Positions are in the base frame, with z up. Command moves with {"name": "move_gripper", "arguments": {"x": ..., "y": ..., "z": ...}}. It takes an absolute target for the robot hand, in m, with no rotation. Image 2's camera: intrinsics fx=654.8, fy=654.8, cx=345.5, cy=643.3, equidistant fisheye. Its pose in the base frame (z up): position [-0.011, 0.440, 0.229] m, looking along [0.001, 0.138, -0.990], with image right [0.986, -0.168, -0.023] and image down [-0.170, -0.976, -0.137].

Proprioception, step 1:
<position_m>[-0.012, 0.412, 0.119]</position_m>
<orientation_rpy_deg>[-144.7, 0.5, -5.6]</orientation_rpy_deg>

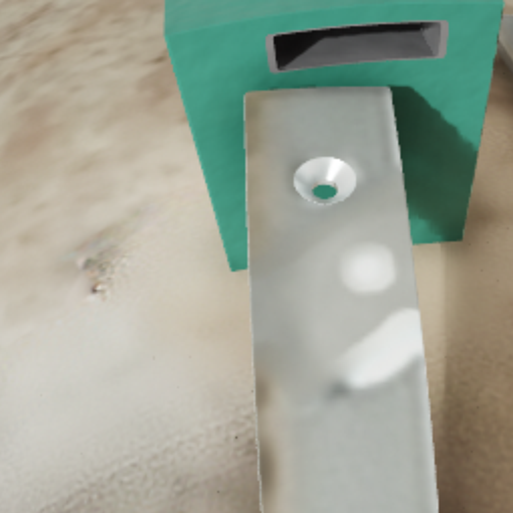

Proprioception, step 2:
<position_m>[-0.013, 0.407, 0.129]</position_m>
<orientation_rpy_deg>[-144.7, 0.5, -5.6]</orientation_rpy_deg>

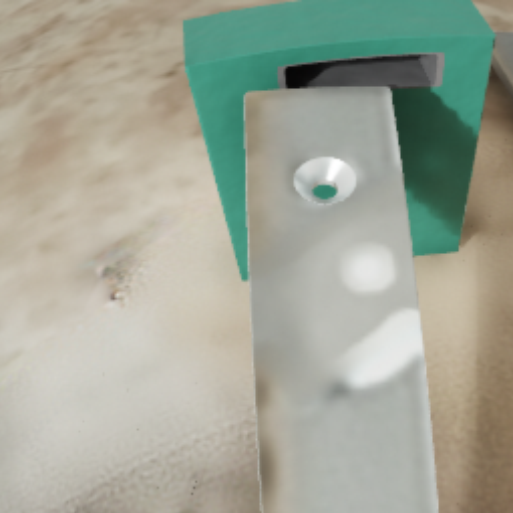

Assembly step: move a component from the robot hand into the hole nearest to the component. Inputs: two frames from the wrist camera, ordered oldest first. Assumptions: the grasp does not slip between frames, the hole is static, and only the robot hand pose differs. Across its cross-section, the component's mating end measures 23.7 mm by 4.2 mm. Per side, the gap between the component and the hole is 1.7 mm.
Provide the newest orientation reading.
[-144.7, 0.5, -5.6]
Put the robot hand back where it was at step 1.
{"name": "move_gripper", "arguments": {"x": -0.012, "y": 0.412, "z": 0.119}}
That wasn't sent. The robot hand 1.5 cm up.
{"name": "move_gripper", "arguments": {"x": -0.013, "y": 0.407, "z": 0.144}}
